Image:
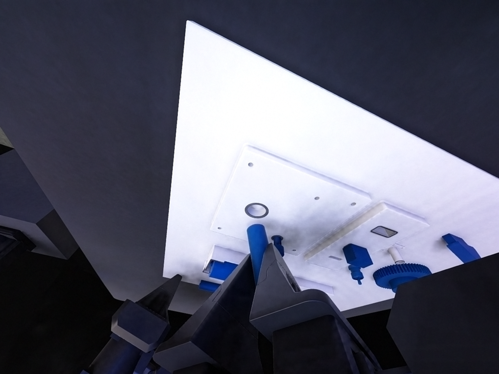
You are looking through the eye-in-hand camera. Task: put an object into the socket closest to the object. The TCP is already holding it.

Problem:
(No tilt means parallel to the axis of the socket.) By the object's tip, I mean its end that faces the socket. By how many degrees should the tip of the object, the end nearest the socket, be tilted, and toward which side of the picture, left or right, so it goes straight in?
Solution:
14.0° to the right
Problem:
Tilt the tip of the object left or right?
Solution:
Right
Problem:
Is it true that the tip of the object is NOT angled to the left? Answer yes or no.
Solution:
no
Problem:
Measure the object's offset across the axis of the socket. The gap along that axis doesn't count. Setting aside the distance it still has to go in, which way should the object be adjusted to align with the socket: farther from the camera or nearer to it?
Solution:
Nearer
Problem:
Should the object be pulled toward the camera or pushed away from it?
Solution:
pulled
